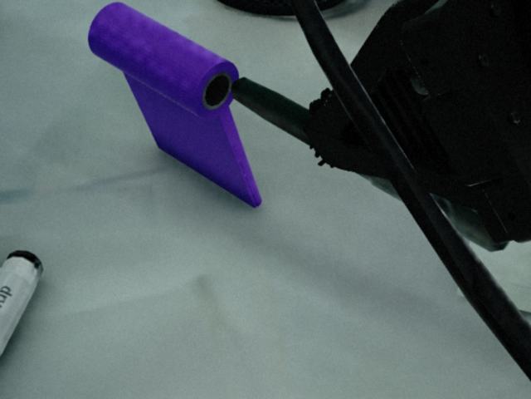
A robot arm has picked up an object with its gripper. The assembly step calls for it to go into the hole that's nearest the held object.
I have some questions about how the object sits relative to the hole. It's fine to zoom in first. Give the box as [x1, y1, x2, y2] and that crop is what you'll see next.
[160, 10, 320, 170]
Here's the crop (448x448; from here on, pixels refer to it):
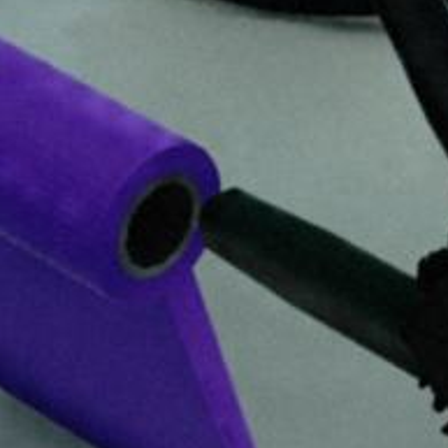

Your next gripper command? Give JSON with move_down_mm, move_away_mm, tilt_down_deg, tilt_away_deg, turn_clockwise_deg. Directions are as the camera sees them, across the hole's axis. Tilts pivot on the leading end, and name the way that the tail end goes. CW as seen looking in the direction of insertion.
{"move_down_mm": 4.5, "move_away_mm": -3.1, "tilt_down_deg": 0, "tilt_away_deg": -14, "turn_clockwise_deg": 0}

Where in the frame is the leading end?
[207, 209]

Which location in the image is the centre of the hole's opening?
[159, 225]

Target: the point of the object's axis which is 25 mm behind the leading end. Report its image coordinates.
[379, 305]

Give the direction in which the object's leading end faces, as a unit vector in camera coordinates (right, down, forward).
[-0.82, -0.48, 0.32]

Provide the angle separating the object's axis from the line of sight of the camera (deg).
68°

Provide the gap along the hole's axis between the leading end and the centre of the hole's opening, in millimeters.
2.8 mm

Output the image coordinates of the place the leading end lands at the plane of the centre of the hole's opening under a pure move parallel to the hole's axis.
[191, 200]

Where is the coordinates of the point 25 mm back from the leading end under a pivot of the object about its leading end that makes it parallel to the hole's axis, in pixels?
[359, 295]

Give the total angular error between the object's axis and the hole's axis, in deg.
14°
